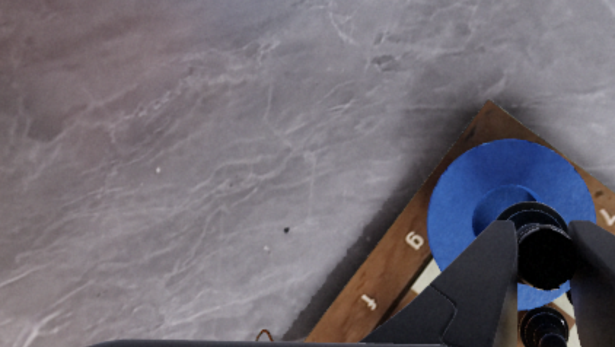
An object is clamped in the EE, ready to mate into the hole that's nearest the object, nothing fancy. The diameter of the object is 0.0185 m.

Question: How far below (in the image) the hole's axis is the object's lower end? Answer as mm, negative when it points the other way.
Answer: 2.3
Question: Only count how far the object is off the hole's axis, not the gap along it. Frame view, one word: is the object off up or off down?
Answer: down
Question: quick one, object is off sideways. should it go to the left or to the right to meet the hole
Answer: to the left
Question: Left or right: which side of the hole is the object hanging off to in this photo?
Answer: right
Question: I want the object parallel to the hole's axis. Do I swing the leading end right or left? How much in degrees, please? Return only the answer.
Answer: 0.3° left
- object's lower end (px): (529, 241)
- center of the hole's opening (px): (511, 223)
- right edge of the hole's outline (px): (550, 223)
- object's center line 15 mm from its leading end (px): (537, 250)
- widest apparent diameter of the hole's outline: 80 px
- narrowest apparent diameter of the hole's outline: 78 px
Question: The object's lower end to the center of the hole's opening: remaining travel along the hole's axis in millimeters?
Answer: Unclear when looking along the axis: probably 22 to 39 mm. A side view would help.
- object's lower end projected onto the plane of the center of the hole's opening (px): (518, 232)
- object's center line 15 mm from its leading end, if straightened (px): (537, 250)
